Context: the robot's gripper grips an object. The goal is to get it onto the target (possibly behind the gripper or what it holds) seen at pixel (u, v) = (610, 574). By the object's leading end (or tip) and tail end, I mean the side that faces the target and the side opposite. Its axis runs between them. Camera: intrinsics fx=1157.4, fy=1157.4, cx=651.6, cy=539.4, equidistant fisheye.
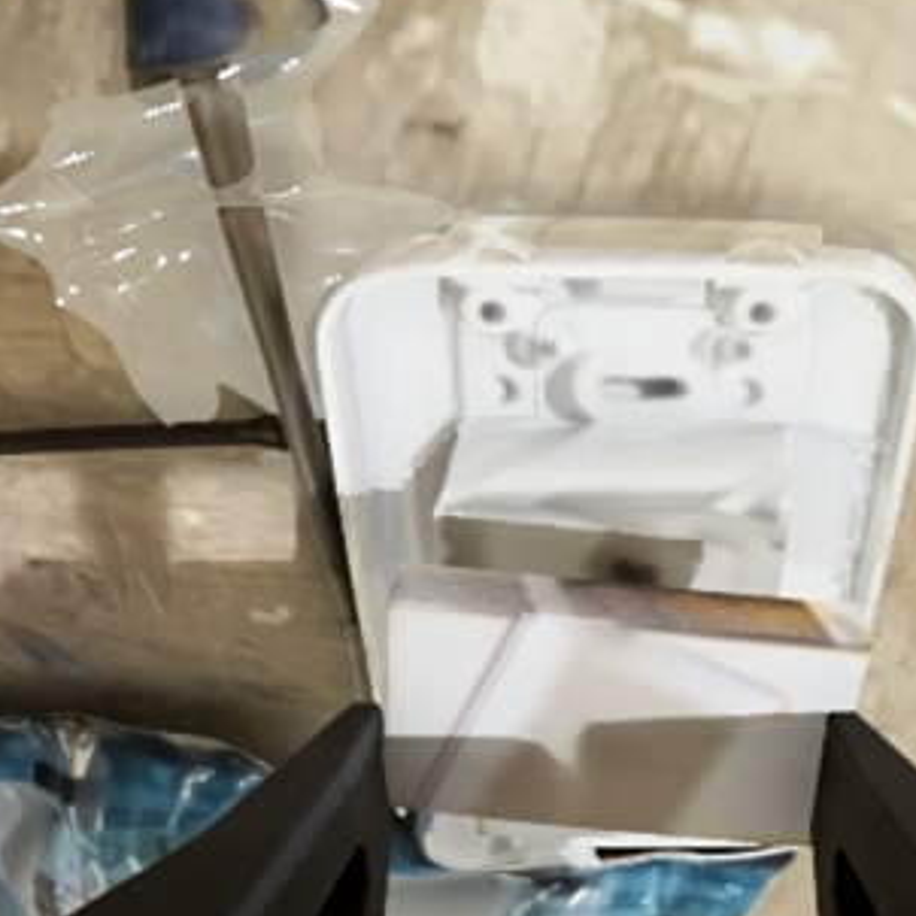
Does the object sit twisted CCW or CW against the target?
It sits twisted 6° CW.
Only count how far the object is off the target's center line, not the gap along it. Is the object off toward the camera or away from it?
toward
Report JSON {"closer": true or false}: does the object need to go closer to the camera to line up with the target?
{"closer": false}
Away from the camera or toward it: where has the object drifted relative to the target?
Toward it
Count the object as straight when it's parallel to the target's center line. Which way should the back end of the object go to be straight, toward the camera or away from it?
Away from the camera, by 13°.
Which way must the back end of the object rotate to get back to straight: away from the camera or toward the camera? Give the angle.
Away from the camera, 13°
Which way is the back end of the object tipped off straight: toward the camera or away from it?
The back end is tipped toward the camera.
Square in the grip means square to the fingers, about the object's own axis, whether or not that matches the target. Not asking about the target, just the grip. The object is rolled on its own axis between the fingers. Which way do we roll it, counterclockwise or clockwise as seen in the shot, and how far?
Counterclockwise, 6°
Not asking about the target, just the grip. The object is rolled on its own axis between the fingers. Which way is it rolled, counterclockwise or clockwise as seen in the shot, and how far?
Clockwise, 6°
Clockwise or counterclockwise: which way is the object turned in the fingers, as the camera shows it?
clockwise
